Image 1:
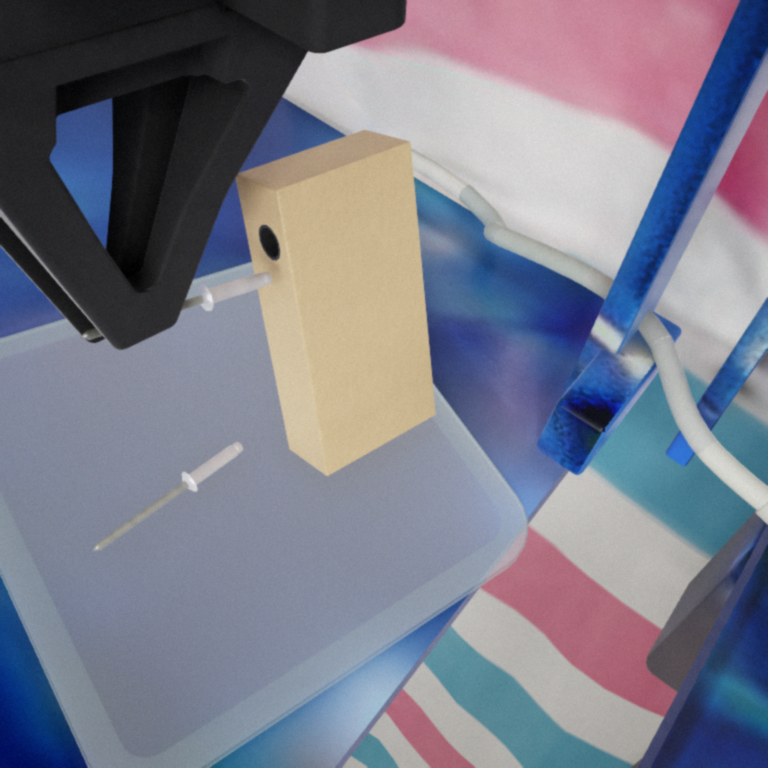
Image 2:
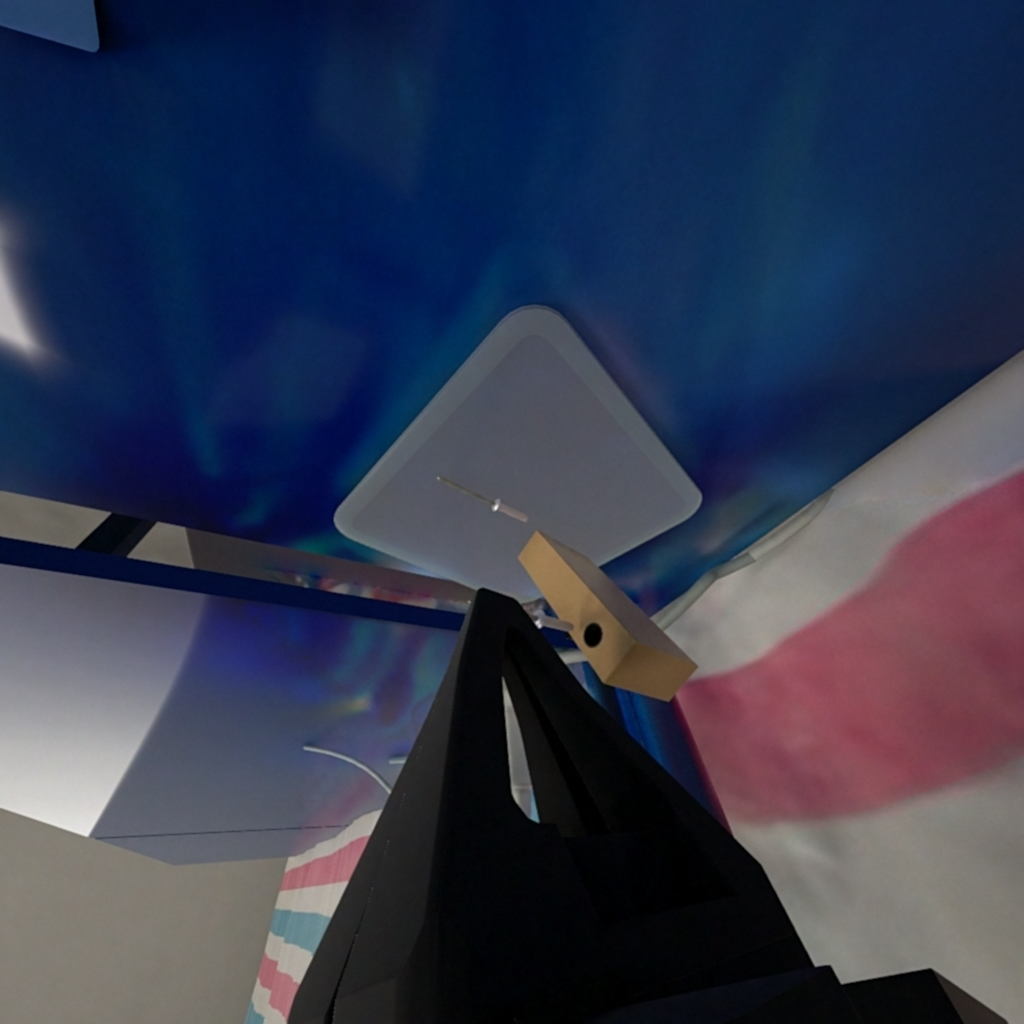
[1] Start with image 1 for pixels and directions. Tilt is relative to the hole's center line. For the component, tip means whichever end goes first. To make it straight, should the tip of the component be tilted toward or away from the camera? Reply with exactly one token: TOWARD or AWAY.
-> TOWARD
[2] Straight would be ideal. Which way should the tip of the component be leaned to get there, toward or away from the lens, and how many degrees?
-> Toward the lens, 4°
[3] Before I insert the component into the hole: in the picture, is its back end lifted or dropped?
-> Lifted
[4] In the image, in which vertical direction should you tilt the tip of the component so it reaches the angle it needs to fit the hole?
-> Up
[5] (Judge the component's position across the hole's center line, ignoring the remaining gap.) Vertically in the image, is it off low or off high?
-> Low
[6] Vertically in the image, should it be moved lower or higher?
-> Higher
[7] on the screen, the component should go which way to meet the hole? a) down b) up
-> b
